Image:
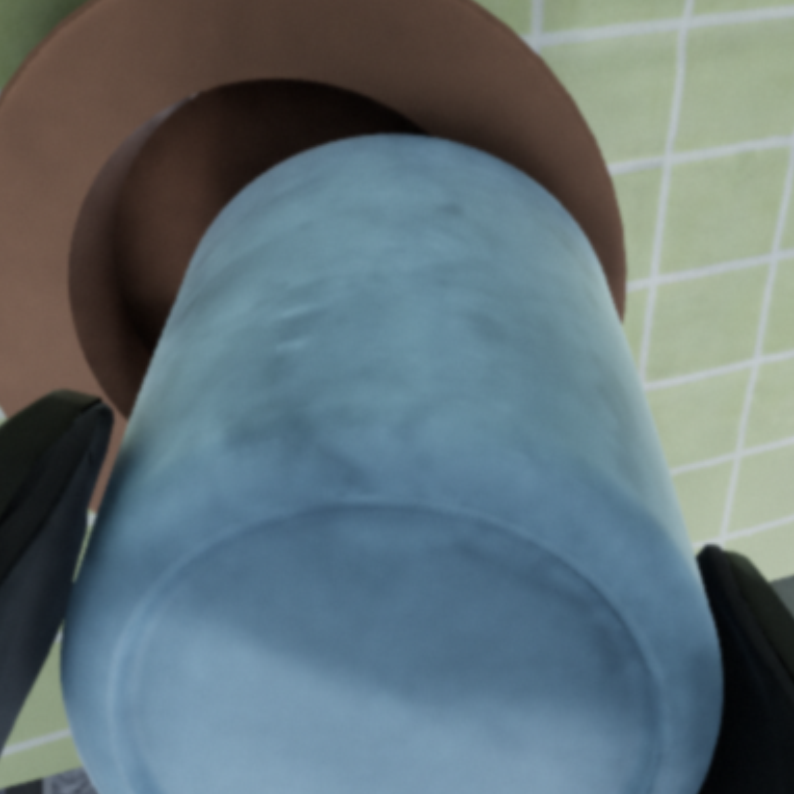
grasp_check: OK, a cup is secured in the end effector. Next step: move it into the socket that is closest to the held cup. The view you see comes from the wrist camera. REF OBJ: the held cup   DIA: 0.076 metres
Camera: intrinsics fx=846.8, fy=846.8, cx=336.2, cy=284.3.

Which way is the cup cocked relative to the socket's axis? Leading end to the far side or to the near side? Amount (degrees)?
0°
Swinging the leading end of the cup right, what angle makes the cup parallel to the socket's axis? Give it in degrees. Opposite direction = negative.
0
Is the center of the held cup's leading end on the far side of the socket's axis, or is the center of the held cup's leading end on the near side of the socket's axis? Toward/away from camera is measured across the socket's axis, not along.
far side
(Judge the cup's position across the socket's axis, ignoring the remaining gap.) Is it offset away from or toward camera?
Away
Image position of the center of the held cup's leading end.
(391, 349)
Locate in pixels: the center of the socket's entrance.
(283, 302)
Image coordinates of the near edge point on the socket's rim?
(322, 81)
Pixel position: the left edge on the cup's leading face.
(179, 307)
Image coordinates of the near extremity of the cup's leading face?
(439, 136)
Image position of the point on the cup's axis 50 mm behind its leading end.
(386, 512)
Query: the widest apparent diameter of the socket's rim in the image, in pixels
440 px
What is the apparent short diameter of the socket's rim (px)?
409 px
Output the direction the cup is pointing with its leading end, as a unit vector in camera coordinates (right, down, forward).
[0.07, -0.32, 0.95]
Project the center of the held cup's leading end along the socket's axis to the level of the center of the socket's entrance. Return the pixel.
(391, 343)
